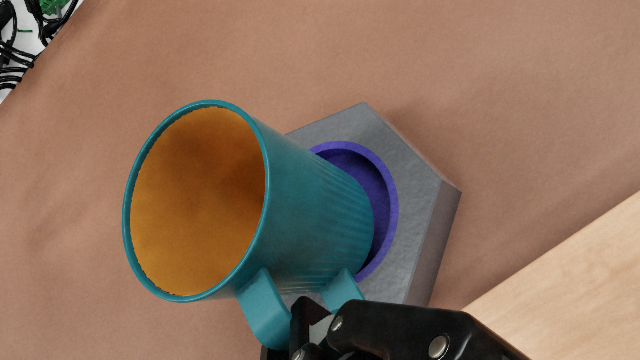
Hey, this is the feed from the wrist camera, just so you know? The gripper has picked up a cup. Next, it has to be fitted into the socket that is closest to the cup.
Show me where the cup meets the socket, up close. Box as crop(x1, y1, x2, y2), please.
crop(90, 10, 440, 360)
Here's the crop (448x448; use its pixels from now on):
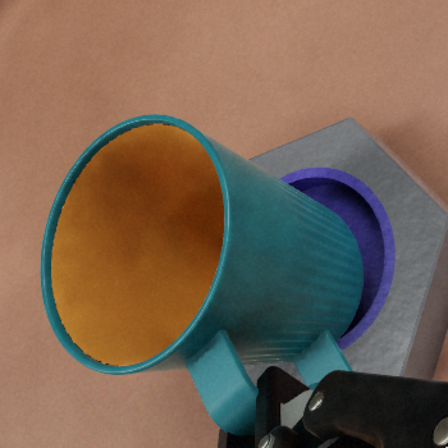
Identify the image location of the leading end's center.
(293, 280)
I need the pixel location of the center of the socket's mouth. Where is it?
(304, 260)
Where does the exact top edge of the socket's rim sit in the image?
(328, 178)
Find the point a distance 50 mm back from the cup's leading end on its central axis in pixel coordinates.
(221, 262)
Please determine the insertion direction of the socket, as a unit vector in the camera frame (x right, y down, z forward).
[0.53, 0.22, 0.82]
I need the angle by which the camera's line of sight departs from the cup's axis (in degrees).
33.2°
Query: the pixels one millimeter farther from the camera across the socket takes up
1.9
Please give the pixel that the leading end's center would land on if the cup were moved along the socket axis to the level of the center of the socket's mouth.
(293, 280)
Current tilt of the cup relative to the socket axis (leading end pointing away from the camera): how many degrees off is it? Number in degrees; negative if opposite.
0.3
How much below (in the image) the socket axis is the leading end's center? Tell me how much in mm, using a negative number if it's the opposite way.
9.5
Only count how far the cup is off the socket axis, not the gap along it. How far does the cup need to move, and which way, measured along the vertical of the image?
9.5 mm toward the top
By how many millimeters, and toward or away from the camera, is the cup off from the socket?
2.8 mm away from the camera.
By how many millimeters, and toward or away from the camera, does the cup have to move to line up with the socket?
2.8 mm toward the camera.
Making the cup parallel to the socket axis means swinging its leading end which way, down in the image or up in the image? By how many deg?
Down, 0.2°
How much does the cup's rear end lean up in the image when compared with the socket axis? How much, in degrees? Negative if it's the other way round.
-0.2
